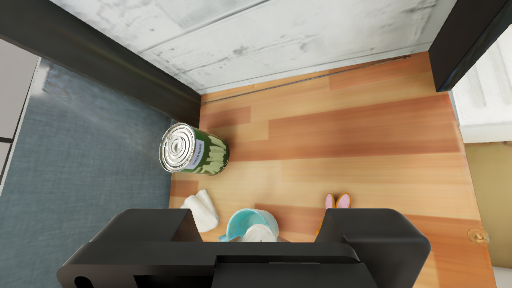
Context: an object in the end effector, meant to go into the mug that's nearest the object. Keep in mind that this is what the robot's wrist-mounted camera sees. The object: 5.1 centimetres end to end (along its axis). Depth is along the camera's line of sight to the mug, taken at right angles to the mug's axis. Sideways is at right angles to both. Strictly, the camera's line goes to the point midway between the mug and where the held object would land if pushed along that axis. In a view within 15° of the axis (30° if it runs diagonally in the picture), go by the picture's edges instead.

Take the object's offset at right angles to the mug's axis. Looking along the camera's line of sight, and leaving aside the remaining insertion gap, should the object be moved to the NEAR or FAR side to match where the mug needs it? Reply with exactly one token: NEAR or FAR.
FAR

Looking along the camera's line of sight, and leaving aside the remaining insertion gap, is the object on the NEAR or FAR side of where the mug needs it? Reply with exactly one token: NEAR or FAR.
NEAR

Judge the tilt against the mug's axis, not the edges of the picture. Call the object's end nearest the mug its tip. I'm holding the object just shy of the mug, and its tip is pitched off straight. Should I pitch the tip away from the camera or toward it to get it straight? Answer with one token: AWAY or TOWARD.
TOWARD

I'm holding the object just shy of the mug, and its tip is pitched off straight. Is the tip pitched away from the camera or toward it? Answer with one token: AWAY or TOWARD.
AWAY

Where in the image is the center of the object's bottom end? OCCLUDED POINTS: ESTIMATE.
[258, 239]

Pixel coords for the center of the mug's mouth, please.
[247, 235]

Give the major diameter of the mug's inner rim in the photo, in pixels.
54

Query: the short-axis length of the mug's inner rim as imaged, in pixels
42

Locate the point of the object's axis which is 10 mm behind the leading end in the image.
[258, 241]

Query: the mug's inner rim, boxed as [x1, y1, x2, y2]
[227, 209, 269, 263]

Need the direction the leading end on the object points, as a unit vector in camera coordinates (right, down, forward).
[0.02, 0.34, 0.94]

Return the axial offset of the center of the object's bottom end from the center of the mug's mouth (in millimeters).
14.8

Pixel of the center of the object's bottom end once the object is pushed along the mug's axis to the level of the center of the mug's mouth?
[264, 236]
